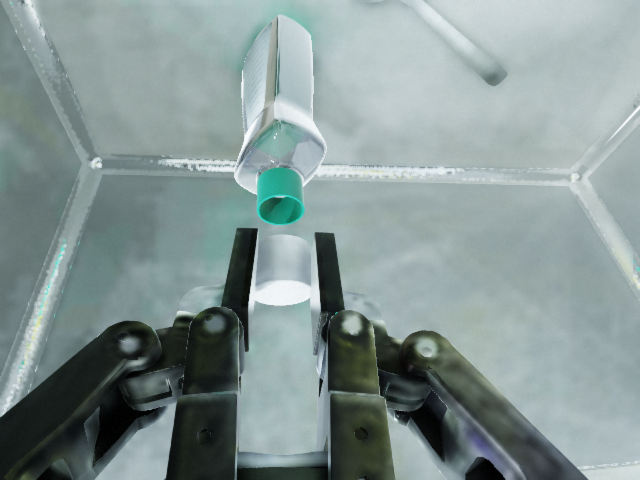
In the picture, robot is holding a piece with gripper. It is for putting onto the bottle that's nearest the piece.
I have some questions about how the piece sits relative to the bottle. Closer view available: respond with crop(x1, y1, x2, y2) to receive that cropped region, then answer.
crop(210, 170, 370, 330)
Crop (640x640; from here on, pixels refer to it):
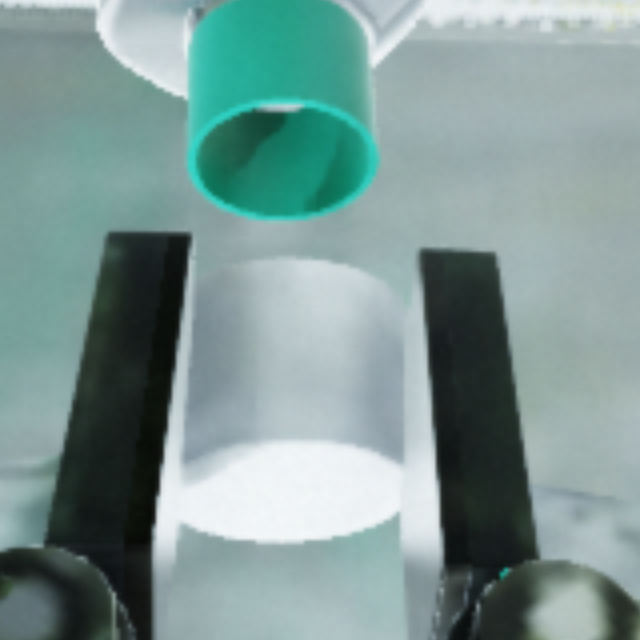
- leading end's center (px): (285, 321)
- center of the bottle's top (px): (283, 163)
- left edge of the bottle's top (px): (185, 165)
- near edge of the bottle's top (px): (281, 98)
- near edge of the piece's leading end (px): (283, 257)
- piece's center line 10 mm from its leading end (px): (287, 415)
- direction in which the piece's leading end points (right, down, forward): [-0.06, -0.86, 0.51]
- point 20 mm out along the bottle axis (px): (289, 320)
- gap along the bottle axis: 22 mm
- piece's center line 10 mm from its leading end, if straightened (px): (288, 411)
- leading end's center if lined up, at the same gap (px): (289, 337)
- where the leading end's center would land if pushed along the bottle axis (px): (279, 145)
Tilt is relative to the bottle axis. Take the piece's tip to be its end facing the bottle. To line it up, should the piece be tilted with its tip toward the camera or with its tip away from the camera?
Tilt it 4.3° with its tip away from the camera.
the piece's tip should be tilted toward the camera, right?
no
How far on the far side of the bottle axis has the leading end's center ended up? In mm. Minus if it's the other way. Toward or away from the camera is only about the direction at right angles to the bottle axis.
-3
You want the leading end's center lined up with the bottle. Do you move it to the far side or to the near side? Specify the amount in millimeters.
3 mm to the far side
